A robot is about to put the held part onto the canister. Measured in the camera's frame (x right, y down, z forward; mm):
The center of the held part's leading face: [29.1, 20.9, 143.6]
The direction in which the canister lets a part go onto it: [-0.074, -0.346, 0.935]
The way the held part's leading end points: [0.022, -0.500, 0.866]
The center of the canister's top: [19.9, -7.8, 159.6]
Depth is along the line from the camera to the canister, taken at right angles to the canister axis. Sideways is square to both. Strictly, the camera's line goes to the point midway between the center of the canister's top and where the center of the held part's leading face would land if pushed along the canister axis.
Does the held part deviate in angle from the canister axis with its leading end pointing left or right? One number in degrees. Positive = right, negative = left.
10

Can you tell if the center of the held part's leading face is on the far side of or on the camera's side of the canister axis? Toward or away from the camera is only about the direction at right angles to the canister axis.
far side

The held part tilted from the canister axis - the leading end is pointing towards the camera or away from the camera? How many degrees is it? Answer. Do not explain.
towards, 6°
